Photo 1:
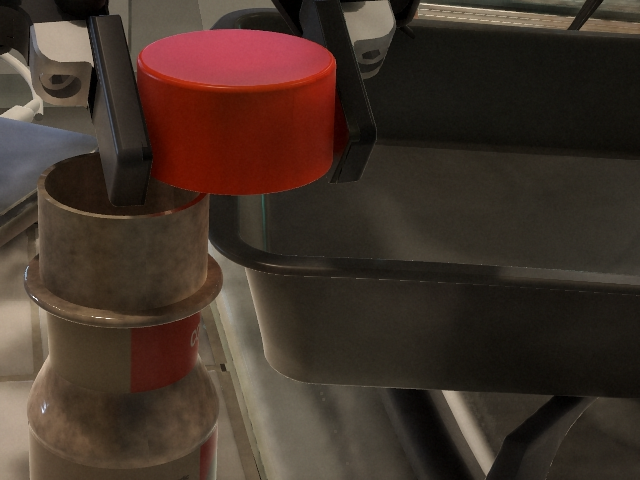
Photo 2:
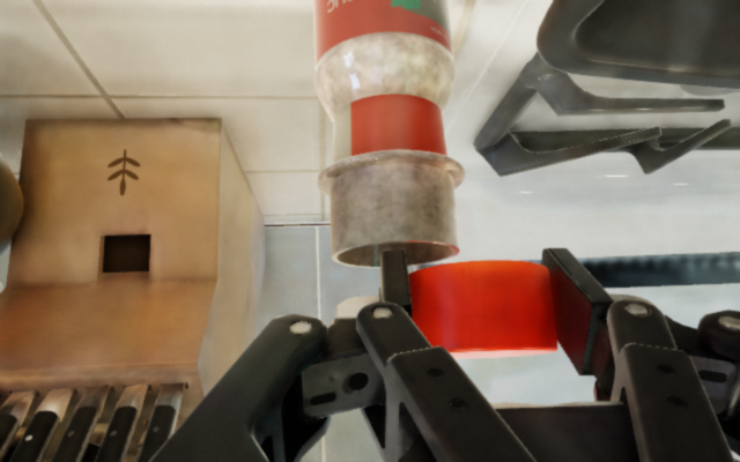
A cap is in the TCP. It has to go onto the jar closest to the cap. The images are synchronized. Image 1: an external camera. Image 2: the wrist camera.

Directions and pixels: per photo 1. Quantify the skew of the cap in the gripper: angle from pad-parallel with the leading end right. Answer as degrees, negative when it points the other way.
-1

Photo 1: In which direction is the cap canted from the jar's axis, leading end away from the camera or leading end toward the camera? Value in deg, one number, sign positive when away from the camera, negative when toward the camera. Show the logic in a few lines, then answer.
If it were straight, the cap would be seen about 68° from end-on
It's seen about 69° from end-on
Its tail end leans 69 - 68 = 1° away from the camera, so its leading end points toward the camera
So: -1

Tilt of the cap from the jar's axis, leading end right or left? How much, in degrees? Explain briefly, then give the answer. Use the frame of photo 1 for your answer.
Leading end at (236, 158)
20 mm back along its center line: (236, 71)
If it were straight, that would be at (239, 72)
The difference has a component of 2.4 px left
At about 4.67 px/mm, that's 2.4 / 4.67 = 0.5 mm
Its tail end leans asin(0.5 / 20) = 1° that way, so its leading end points right
So: right, 1°
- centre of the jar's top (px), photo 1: (124, 182)
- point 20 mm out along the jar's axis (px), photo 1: (124, 97)
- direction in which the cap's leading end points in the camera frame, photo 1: [-0.03, 0.91, 0.41]
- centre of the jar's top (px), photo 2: (395, 255)
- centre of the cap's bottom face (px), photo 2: (474, 275)
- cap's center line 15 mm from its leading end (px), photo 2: (479, 325)
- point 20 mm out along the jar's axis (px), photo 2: (399, 324)
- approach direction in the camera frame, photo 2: [-0.05, -0.97, 0.25]
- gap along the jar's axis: 6.1 mm
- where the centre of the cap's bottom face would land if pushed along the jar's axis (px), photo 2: (473, 255)
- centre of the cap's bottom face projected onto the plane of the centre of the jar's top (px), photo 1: (235, 184)

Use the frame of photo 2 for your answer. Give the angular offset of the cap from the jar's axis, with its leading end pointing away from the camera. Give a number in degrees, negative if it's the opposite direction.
2

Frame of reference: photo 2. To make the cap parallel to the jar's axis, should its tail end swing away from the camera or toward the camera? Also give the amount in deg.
away, 2°
